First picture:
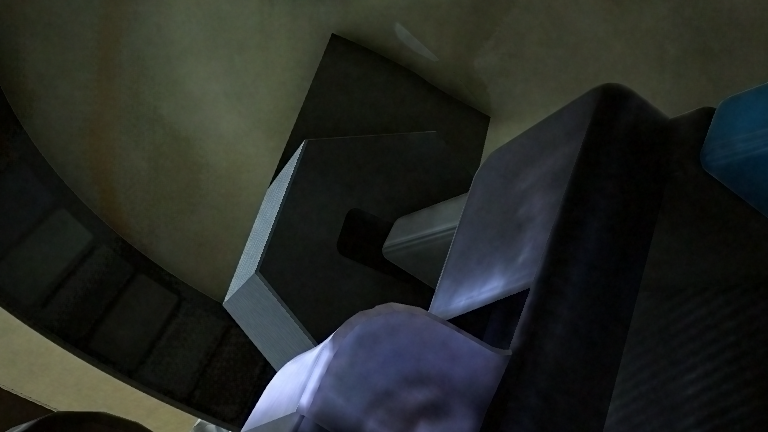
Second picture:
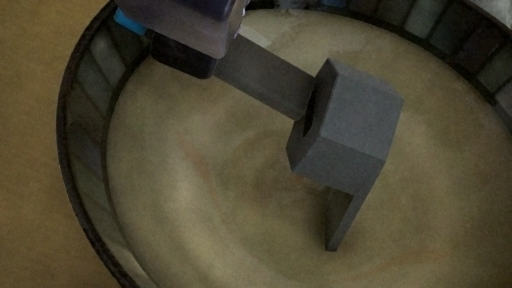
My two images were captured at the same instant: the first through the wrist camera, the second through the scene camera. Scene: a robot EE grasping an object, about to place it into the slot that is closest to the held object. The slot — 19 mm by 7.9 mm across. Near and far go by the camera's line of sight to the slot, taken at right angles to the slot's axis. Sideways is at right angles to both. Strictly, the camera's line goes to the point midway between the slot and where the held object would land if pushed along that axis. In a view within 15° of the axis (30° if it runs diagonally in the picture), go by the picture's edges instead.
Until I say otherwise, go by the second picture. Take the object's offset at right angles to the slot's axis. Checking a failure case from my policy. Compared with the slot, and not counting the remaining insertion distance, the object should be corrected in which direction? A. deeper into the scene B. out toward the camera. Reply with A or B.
B
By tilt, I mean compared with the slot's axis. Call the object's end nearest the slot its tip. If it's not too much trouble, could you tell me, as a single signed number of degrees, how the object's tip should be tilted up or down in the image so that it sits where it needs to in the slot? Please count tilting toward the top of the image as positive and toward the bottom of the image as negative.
+8°
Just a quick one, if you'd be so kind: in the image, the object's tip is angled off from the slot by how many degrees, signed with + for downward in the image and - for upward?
+8°
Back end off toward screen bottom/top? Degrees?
Toward screen top, 8°
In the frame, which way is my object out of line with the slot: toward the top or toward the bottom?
top
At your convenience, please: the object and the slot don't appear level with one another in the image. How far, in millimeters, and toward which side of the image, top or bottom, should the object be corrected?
Toward the bottom, 4.0 mm
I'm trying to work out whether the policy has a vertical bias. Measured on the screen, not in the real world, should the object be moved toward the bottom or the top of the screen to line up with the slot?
Bottom
